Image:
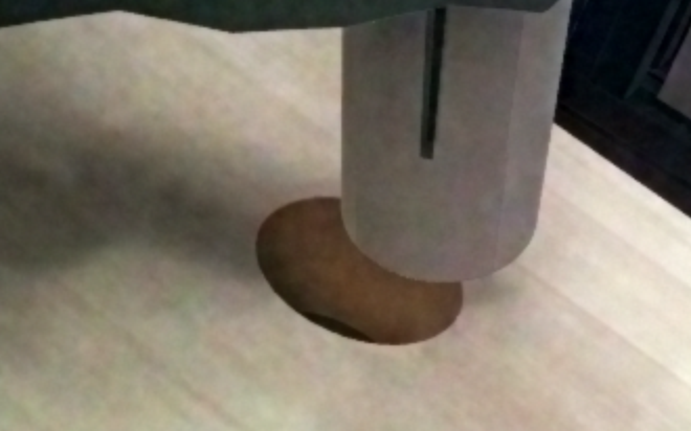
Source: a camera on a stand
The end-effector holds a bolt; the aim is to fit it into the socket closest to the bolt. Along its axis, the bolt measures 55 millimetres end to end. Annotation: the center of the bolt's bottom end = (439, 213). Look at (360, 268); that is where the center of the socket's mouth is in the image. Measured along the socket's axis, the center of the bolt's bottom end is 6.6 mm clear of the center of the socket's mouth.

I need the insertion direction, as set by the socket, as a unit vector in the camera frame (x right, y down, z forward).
[-0.37, 0.73, 0.57]

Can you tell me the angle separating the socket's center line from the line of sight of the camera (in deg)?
52°

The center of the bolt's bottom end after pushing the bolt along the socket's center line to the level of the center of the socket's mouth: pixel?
(411, 279)

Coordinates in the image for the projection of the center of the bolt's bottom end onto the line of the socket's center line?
(388, 202)

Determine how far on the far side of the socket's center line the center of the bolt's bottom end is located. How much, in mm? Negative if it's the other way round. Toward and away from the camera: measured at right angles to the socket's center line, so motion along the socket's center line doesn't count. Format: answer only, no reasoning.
1

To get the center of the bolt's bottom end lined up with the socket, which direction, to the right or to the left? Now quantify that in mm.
Left, 4 mm

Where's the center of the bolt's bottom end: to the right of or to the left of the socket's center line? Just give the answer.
Right

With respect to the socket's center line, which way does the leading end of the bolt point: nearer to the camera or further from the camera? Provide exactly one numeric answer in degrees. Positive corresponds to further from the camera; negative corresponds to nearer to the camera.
10

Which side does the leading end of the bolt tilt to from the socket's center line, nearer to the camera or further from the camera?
Further

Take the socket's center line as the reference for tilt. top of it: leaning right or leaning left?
left

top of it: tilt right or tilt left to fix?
right
